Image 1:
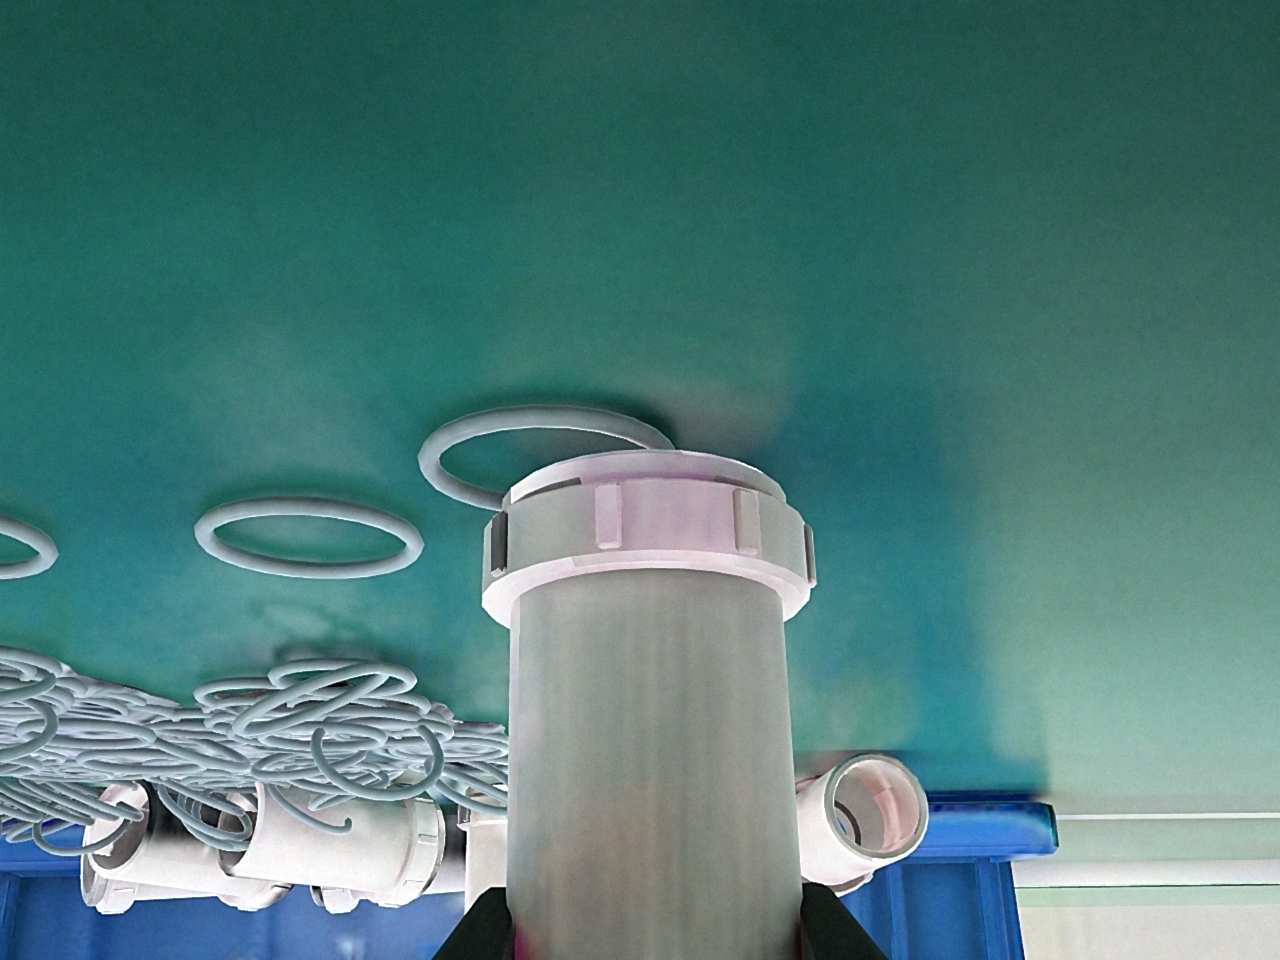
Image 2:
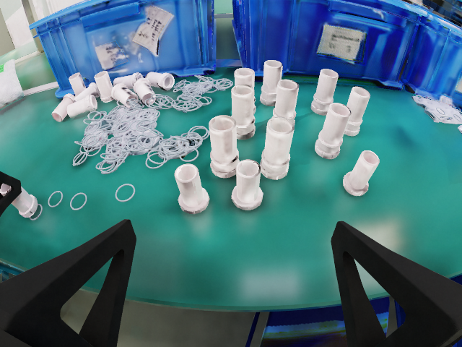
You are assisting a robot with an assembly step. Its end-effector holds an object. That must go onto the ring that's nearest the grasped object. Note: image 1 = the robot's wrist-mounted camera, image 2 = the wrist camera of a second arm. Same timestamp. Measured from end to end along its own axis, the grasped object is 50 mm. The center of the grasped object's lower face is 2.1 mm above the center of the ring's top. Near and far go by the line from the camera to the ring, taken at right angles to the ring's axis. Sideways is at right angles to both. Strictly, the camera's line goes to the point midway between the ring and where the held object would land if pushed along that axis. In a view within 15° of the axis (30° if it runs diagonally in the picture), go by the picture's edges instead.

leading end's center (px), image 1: [643, 501]
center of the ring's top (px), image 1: [549, 473]
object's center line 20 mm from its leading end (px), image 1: [649, 713]
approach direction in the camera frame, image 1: [-0.01, -0.93, 0.36]
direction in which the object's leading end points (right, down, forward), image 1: [-0.02, -0.93, 0.37]
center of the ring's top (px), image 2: [35, 211]
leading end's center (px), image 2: [30, 208]
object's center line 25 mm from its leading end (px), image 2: [19, 197]
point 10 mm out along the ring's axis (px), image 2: [30, 207]
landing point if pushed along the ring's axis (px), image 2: [31, 209]
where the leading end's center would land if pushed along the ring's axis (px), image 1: [643, 481]
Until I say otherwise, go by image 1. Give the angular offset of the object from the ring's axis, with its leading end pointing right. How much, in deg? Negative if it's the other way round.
-1
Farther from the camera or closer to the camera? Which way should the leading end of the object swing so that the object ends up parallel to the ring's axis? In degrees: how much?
1° closer
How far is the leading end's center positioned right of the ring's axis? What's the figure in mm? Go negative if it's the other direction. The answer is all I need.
8.9
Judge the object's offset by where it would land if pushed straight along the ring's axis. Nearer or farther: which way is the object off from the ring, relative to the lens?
Farther
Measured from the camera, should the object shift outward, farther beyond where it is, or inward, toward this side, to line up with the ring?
Inward
